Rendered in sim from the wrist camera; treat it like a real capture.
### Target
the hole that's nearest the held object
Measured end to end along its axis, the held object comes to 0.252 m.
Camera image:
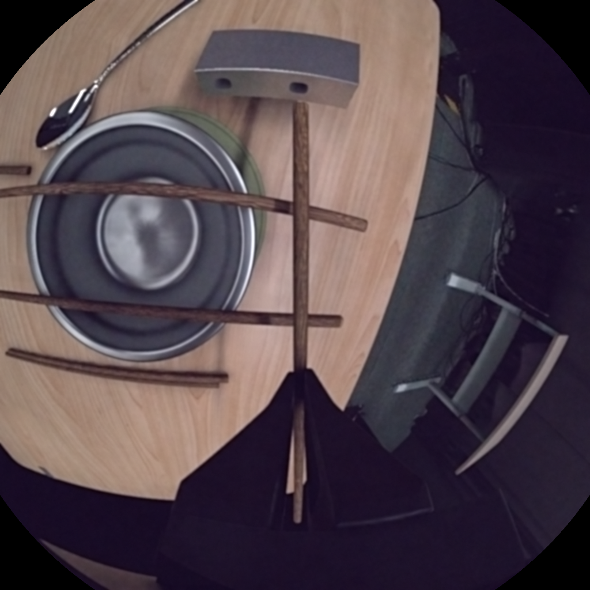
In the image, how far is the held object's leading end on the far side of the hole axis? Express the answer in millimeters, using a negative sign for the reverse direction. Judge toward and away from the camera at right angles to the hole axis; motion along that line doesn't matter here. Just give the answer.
-0.4
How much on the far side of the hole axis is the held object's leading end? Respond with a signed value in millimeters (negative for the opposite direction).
-0.4
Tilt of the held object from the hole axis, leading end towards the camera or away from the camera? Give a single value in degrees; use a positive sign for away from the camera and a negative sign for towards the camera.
+1
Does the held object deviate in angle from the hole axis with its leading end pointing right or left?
left
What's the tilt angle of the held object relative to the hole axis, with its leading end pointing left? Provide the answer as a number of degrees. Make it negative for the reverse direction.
+7
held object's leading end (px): (300, 105)
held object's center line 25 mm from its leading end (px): (300, 149)
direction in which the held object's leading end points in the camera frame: [0.00, -0.99, -0.13]
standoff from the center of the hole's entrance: 11.8 mm
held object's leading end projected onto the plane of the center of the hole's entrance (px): (303, 88)
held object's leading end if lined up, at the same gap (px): (295, 105)
